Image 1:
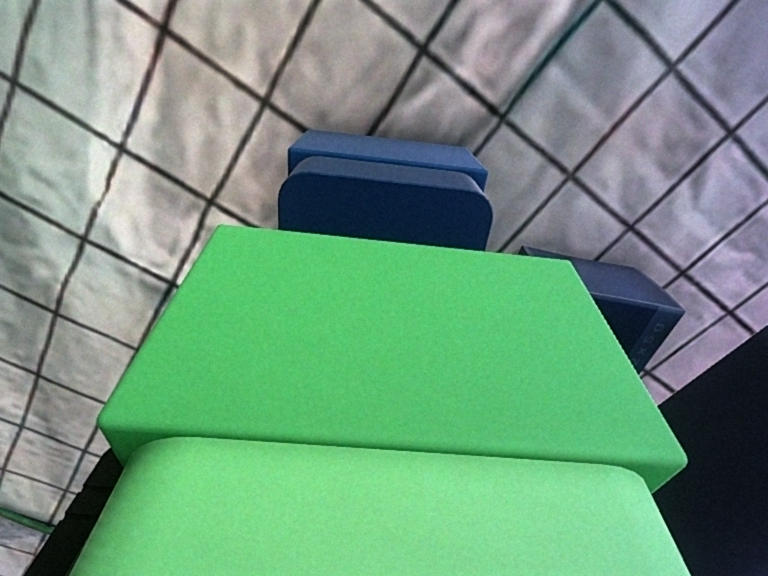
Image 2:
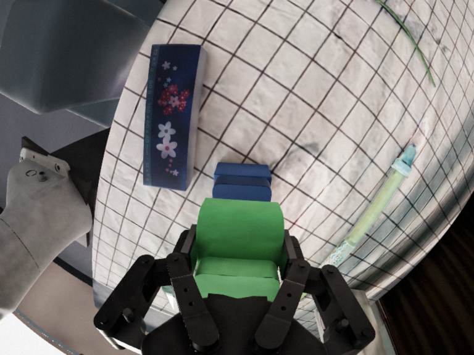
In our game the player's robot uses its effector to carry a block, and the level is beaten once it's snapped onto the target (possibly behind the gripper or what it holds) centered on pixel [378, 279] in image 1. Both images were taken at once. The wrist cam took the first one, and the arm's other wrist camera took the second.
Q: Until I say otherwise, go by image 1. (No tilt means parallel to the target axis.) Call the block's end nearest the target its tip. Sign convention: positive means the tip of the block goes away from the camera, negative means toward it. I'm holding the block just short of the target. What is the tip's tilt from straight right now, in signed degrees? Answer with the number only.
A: -10
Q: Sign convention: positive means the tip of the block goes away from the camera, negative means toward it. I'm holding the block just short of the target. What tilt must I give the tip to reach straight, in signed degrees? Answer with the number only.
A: 10
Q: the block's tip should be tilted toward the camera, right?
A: no
